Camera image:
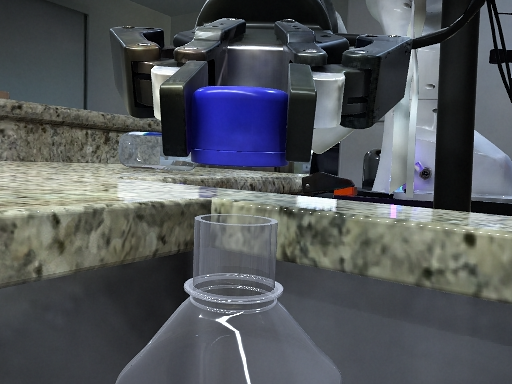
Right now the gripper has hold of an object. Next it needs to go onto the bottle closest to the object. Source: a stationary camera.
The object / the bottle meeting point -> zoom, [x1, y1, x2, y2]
[120, 100, 320, 300]
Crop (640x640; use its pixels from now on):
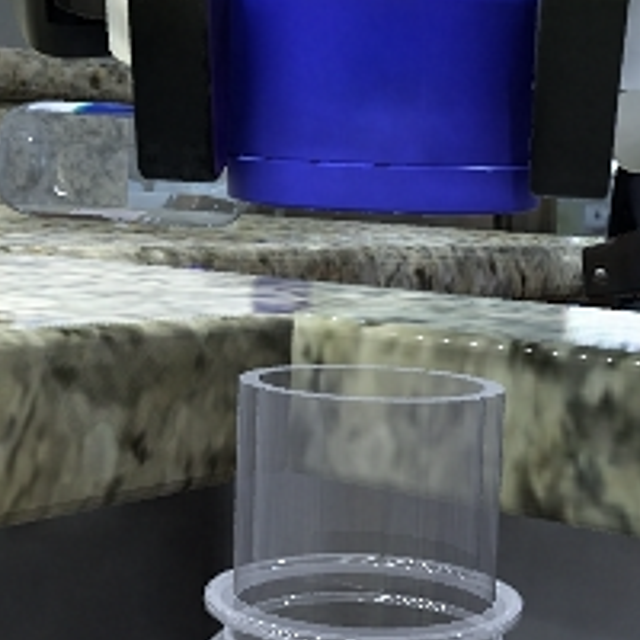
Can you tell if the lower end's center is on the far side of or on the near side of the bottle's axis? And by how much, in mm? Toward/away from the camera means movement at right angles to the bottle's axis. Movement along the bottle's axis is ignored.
Hard to tell from this view: somewhere between 4.0 mm to the near side and 6.0 mm to the far side. I'd look again from closer, or from another side.
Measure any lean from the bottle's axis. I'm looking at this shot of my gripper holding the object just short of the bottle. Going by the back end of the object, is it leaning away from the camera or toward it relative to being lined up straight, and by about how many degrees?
Toward the camera, 3°
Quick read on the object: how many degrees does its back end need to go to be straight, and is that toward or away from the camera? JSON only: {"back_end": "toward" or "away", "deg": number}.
{"back_end": "away", "deg": 3}
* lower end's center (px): (383, 202)
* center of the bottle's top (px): (372, 381)
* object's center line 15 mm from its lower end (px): (388, 44)
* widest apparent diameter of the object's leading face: 312 px
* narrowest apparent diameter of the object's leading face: 22 px
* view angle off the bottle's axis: 83°
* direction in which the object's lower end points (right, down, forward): [-0.04, 0.99, 0.13]
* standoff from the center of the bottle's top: 17.0 mm
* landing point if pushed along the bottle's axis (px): (375, 378)
